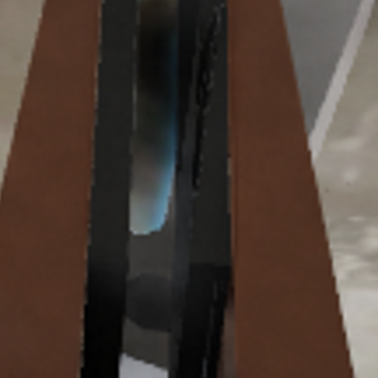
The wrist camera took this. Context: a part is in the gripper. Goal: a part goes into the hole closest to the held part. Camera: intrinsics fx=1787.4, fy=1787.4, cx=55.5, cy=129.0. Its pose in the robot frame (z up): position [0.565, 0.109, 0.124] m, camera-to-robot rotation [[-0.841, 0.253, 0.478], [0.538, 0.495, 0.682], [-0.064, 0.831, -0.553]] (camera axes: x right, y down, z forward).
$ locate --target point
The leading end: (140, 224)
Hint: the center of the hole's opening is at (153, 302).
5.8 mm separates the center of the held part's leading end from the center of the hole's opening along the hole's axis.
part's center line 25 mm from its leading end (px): (159, 35)
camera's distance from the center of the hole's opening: 18.2 cm
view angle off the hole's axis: 28.4 deg
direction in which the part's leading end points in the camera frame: [-0.03, 0.72, 0.69]
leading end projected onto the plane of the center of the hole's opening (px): (136, 252)
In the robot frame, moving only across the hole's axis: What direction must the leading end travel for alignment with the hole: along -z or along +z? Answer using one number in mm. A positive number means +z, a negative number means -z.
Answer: 6
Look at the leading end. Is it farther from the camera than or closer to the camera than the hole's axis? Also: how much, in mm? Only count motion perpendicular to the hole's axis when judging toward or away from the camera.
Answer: farther, 5 mm
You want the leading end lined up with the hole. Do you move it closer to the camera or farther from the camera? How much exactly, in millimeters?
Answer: closer, 5 mm
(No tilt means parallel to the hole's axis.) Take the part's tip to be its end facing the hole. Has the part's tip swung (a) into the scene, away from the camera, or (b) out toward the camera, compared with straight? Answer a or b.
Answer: b
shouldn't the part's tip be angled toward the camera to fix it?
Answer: no
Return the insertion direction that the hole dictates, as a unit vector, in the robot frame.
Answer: [0.57, 0.82, 0.00]
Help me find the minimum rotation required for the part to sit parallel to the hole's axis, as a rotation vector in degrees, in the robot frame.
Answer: [-10, 7, -1]
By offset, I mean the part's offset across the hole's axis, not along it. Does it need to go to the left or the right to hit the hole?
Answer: right
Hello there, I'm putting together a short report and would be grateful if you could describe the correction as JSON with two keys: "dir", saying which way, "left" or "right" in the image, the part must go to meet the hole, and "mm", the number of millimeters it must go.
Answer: {"dir": "right", "mm": 2}
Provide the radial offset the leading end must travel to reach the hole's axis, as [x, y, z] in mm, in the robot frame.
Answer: [-1.6, 1.1, 5.6]
